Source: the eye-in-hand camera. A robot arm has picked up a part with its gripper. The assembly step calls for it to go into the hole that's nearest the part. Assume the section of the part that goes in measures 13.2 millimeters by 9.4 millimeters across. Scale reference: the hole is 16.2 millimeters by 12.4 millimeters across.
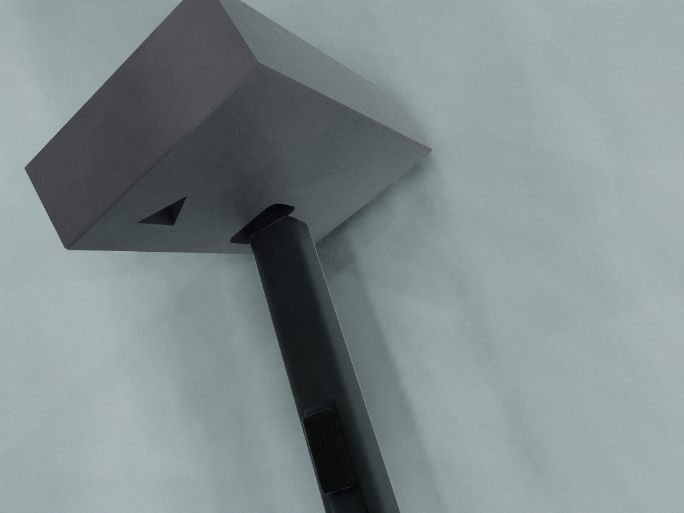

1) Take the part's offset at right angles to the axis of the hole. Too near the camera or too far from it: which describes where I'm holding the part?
Too near the camera.

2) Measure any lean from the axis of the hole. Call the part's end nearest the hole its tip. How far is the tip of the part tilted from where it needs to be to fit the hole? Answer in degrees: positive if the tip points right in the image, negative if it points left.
+13.2°

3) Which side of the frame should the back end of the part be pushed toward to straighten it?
Right

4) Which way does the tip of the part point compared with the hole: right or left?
Right

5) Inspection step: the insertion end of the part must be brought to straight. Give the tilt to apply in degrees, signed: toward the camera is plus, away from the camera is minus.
6.4°

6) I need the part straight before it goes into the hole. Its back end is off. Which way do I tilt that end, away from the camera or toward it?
Away from the camera.

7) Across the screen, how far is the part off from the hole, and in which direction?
2.6 mm to the right

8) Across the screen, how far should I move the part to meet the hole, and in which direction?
2.6 mm to the left
